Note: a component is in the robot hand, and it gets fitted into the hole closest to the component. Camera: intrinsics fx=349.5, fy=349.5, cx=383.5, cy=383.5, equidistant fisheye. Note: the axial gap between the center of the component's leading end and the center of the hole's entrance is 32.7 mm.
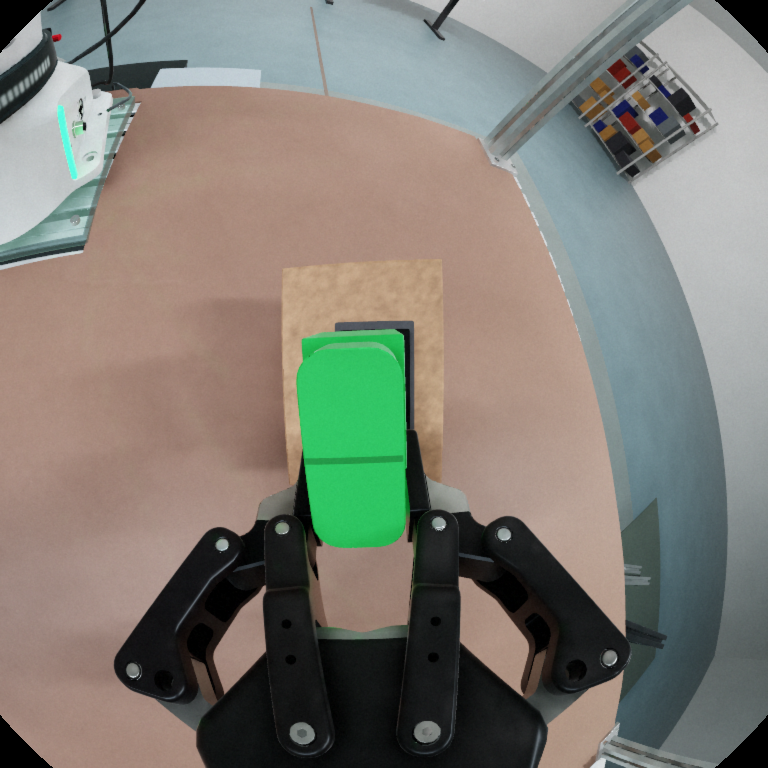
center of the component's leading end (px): (361, 406)
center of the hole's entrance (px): (374, 396)
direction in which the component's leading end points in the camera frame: [-0.03, -0.19, 0.98]
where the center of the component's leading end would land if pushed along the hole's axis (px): (374, 395)
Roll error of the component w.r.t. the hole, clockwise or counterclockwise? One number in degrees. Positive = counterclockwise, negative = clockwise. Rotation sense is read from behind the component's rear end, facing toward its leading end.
1
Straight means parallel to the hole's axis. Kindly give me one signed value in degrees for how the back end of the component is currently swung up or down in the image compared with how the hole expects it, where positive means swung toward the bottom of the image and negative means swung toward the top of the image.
+6°
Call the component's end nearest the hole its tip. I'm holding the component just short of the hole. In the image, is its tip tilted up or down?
Up
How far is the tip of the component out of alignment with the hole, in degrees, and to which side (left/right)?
10 degrees, left
